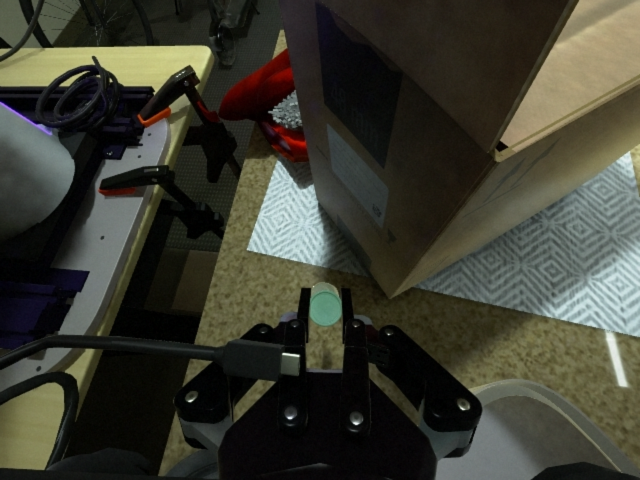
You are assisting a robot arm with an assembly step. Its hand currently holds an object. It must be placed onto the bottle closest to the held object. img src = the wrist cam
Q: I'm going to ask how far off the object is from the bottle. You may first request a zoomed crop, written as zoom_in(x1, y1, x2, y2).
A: zoom_in(270, 260, 370, 360)
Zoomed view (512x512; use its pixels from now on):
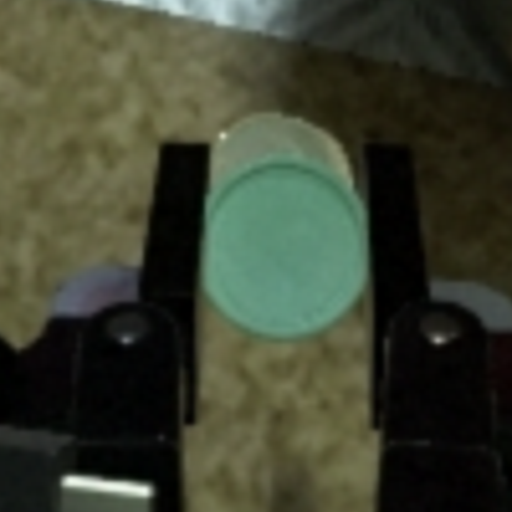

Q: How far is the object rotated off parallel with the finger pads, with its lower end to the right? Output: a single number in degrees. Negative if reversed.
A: 0

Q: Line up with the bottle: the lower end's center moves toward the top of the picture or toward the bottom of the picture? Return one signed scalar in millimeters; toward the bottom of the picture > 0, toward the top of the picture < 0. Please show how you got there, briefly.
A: Lower end at [281, 257], bottle at [257, 185]
Gap along the axis ≈ 18.1 mm
Pushed straight on, it lands at [288, 270]
Its miss has a component of 85.7 px toward the bottom of the picture
Scale that way ≈ 6.13 px/mm
Offset = 85.7 / 6.13 = 14.0 mm
=> -14.0

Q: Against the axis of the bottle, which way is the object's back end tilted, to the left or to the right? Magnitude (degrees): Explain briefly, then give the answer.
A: Lower end at [281, 257]
20 mm back along its center line: [283, 244]
If it were straight, that would be at [272, 241]
The difference has a component of 11.0 px to the right
At about 7.24 px/mm, that's 11.0 / 7.24 = 1.5 mm
Its back end leans asin(1.5 / 20) = 4° that way, so its lower end points to the left
=> right, 4°

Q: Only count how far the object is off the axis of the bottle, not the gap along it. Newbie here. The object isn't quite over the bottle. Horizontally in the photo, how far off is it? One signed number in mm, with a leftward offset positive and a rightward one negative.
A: -5.2 mm

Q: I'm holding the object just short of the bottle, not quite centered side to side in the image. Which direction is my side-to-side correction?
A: Leftward.

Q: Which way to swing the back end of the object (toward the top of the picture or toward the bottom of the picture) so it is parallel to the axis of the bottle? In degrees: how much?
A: up, 1°
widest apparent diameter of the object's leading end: 166 px
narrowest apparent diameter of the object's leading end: 160 px
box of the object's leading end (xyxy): [201, 176, 361, 342]
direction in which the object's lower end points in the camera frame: [0.01, 0.35, 0.94]
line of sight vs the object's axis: 5°
